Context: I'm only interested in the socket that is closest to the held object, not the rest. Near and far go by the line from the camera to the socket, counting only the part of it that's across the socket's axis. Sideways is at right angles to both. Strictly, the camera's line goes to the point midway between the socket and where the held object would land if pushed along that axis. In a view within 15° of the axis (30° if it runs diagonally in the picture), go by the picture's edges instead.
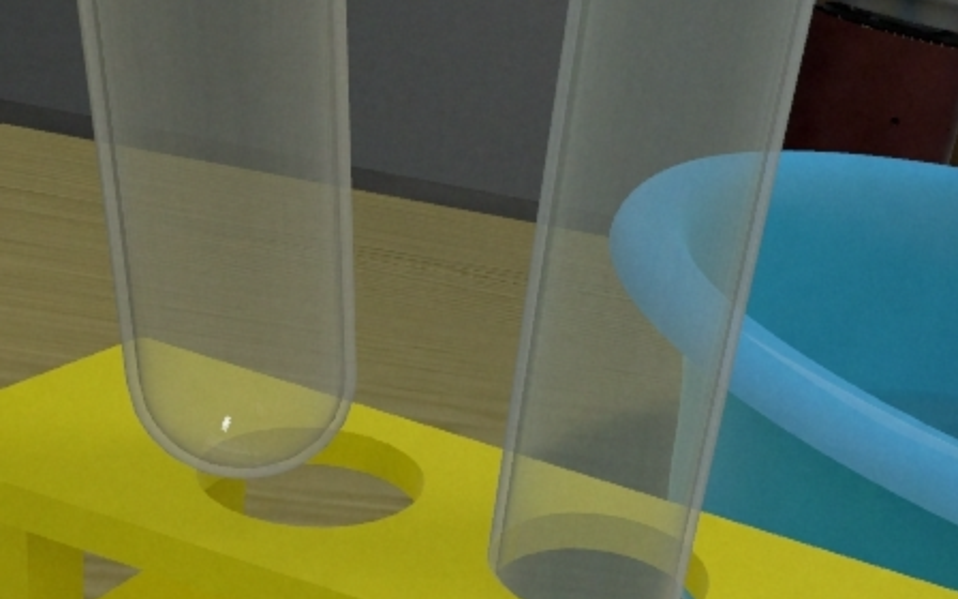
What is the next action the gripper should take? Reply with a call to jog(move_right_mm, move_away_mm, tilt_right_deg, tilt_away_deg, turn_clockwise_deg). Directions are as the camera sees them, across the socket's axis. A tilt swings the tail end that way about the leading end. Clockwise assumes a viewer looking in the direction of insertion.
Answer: jog(5.7, 3.2, 6, 3, 0)
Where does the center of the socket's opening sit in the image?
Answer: [314, 473]
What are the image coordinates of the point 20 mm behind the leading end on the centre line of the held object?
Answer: [237, 274]
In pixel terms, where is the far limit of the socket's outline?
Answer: [315, 427]
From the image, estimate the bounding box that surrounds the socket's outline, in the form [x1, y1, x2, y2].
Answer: [196, 427, 425, 527]
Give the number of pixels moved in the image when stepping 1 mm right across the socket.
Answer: 10.5
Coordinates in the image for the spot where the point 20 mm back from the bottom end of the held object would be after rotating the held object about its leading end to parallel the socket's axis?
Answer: [263, 271]
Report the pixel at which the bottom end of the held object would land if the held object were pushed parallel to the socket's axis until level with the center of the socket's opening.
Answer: [251, 486]
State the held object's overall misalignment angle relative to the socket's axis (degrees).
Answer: 6.8
